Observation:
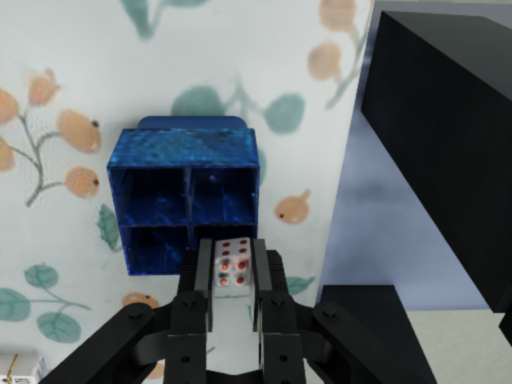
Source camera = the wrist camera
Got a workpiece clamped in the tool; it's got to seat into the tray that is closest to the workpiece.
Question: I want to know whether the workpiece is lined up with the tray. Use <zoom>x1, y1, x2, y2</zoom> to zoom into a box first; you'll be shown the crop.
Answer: <zoom>140, 190, 310, 360</zoom>
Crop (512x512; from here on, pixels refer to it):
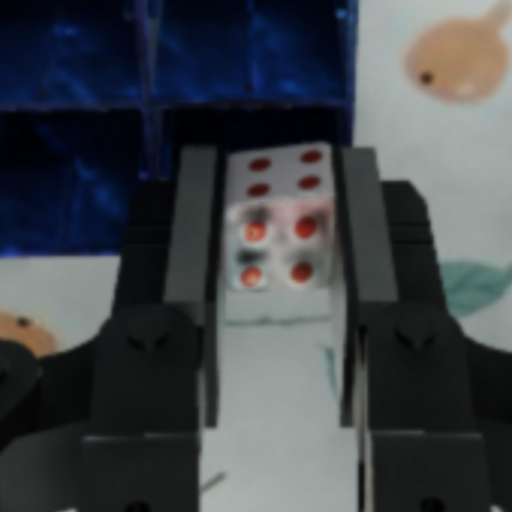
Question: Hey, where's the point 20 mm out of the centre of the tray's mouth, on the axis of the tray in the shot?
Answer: (250, 273)
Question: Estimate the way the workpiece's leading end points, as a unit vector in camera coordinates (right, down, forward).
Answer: [-0.06, -0.42, 0.91]
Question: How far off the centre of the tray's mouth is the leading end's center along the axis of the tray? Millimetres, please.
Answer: 3 mm
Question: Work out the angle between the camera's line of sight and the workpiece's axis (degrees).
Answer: 32
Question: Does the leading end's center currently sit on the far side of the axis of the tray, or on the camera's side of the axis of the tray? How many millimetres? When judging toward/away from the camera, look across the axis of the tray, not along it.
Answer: 1 mm to the camera's side
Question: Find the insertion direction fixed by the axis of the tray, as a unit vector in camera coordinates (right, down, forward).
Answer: [-0.06, -0.55, 0.83]
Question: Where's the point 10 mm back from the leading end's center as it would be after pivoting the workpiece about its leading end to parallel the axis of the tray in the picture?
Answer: (280, 231)
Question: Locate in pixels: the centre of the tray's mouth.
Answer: (250, 180)
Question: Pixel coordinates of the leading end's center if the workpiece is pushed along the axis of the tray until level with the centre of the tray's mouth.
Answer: (278, 175)
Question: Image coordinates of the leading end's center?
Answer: (278, 186)
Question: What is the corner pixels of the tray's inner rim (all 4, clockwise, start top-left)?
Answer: (152, 108), (345, 106), (340, 246), (161, 250)
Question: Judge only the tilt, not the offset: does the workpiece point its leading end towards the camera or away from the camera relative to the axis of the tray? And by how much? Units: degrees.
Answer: 9° away
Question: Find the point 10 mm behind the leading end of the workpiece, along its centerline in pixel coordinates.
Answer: (279, 222)
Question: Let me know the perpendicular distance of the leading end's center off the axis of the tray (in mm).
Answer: 4
